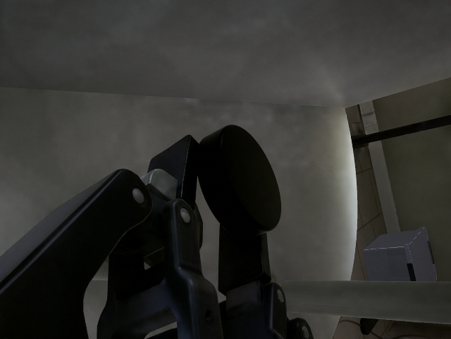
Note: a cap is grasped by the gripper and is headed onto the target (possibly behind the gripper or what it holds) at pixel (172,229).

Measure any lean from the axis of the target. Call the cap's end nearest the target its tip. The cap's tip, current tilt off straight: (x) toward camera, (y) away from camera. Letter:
x
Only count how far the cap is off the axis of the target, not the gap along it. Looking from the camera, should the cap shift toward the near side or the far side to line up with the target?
Near side
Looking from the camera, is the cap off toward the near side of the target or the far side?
Far side
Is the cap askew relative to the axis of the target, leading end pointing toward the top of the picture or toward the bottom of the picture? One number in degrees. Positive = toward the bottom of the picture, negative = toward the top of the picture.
11.1
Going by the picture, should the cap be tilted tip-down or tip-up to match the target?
tip-up
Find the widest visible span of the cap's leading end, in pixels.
111 px
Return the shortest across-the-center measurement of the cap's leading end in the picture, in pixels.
51 px
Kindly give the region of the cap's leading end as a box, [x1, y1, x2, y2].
[195, 135, 259, 239]
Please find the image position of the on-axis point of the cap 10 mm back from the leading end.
(250, 177)
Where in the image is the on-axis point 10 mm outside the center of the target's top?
(187, 227)
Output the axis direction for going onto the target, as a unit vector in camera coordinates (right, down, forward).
[-0.75, 0.18, 0.63]
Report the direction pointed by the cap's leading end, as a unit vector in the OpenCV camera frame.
[-0.81, 0.37, 0.46]
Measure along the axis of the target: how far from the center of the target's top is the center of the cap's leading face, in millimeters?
27.8 mm
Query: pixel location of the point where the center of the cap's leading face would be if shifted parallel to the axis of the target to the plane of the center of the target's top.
(184, 195)
